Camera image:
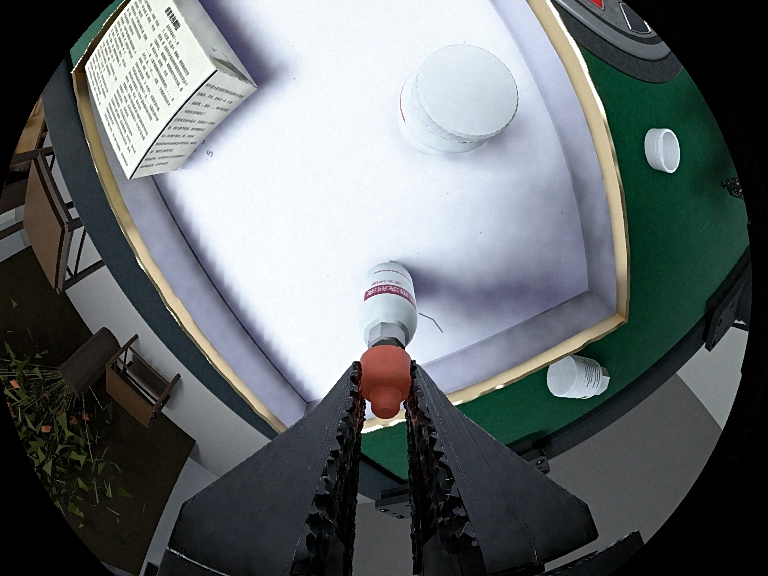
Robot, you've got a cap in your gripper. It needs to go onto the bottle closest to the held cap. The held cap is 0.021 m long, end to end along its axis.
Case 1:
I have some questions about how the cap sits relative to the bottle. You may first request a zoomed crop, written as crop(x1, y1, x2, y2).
crop(340, 310, 450, 420)
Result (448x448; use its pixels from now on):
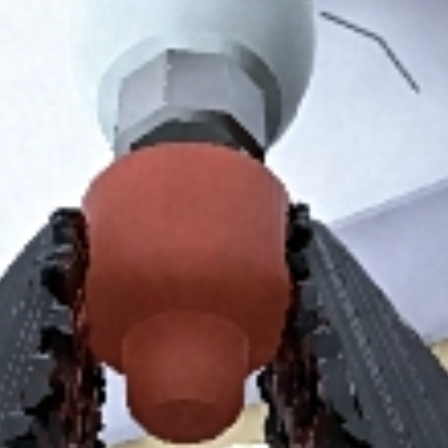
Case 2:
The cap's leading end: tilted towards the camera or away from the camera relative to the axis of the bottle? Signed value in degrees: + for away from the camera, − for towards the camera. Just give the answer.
-6
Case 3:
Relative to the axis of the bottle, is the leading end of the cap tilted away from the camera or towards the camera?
Towards
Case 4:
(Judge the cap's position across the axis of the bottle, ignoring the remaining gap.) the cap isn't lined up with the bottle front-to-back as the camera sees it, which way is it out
back, away from the camera
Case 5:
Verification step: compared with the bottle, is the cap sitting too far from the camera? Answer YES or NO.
YES
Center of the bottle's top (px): [188, 170]
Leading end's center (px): [186, 218]
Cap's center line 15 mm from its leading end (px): [185, 358]
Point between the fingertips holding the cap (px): [184, 263]
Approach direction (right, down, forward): [0.01, -0.44, 0.90]
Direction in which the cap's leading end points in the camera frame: [0.01, -0.52, 0.85]
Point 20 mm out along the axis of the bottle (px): [187, 335]
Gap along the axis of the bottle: 4.3 mm
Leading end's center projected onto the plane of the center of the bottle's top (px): [186, 187]
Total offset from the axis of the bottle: 2.0 mm
